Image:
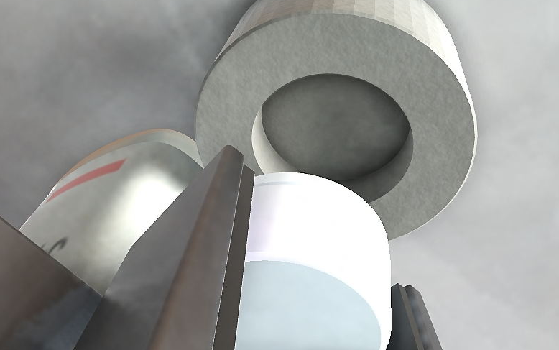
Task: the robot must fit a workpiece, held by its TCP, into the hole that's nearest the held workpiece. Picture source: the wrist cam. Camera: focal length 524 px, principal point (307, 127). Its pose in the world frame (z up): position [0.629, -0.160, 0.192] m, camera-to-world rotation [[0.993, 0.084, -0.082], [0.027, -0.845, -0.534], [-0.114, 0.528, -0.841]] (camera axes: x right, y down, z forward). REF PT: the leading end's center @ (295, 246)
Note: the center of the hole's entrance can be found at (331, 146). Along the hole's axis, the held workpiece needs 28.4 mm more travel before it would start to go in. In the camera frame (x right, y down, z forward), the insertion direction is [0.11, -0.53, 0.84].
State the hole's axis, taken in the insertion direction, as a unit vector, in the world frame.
[0.00, 0.00, -1.00]

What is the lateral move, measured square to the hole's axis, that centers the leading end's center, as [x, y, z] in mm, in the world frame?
[4.8, 5.9, 0.0]

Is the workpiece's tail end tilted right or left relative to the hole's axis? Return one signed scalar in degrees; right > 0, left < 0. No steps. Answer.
0

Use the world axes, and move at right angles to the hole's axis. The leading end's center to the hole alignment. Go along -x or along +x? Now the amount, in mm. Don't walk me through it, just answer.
+x, 4.8 mm

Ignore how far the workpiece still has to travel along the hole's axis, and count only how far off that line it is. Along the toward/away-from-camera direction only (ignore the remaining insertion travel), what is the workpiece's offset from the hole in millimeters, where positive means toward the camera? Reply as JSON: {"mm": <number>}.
{"mm": -6.3}
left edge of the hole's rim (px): (251, 133)
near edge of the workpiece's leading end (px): (306, 173)
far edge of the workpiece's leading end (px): (286, 306)
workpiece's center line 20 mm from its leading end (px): (280, 330)
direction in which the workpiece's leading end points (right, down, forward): [0.11, -0.52, 0.85]
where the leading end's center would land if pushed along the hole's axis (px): (310, 164)
